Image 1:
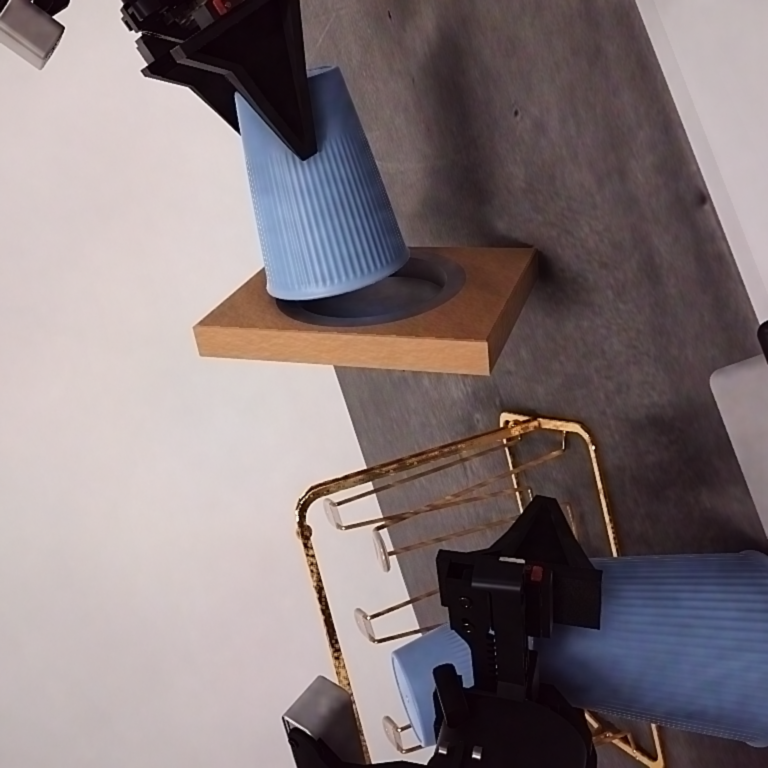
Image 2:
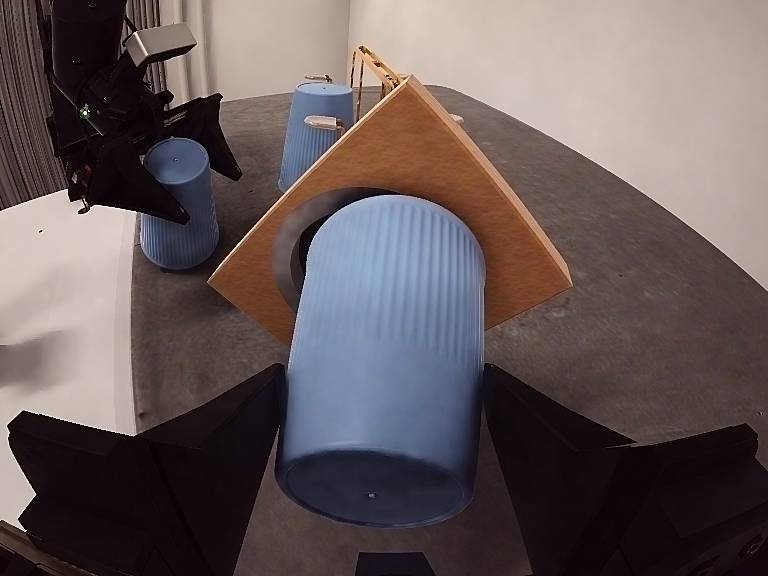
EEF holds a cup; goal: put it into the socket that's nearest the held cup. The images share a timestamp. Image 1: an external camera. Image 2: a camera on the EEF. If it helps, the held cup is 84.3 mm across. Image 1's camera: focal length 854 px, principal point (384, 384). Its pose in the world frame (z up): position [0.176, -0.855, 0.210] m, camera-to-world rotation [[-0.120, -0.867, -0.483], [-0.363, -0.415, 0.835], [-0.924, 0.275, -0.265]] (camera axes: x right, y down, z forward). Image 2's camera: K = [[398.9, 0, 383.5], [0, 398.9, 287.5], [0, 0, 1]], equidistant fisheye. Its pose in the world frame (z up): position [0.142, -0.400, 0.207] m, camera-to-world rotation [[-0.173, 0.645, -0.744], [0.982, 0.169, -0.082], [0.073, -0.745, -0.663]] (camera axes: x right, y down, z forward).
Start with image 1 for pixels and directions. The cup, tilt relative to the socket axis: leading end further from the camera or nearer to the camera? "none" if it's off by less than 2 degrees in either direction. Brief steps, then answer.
If it were straight, the cup would be seen about 69° from end-on
It's seen about 73° from end-on
Its rear end leans 73 - 69 = 4° further from the camera, so its leading end points nearer to the camera
=> Nearer
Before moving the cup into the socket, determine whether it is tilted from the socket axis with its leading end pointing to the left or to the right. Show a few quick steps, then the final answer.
Leading end at (338, 270)
50 mm back along its center line: (315, 185)
If it were straight, that would be at (325, 185)
The difference has a component of 9.6 px to the left
At about 1.83 px/mm, that's 9.6 / 1.83 = 5.2 mm
Its rear end leans asin(5.2 / 50) = 6° that way, so its leading end points to the right
=> Right
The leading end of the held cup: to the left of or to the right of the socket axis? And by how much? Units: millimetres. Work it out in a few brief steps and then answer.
Leading end at (338, 270), socket at (370, 284)
Gap along the axis ≈ 8.1 mm
Pushed straight in, it lands at (340, 283)
Its miss has a component of 29.4 px to the left
Scale that way ≈ 1.75 px/mm
Offset = 29.4 / 1.75 = 16.8 mm
=> Left, 16.8 mm
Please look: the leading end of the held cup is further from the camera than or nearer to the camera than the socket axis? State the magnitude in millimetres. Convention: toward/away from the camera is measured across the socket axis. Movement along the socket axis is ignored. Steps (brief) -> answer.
Image 1: leading end at (338, 270), socket at (370, 284)
Image 2: leading end at (395, 277), socket at (371, 284)
Let g be the gap along the axis, d the offset away from image 1's camera, and s the offset to the right in image 1
s ≈ -16.8 mm
In image 1 it looks 10.4 mm out along the axis: 0.93 g + 0.38 d + 0.01 s = 10.4
In image 2 it looks 9.9 mm across the axis (right is positive): 0.99 d - 0.12 s = 9.9
Solving: g = 8.1 mm, d = 8.0 mm
=> Further, 8.0 mm
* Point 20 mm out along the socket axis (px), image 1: (365, 251)
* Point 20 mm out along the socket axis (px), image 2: (362, 311)
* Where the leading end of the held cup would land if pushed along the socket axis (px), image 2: (397, 266)
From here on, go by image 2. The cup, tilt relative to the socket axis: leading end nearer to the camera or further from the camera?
Further
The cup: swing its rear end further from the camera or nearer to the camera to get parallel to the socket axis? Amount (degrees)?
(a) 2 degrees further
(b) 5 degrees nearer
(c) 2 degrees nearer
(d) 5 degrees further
d
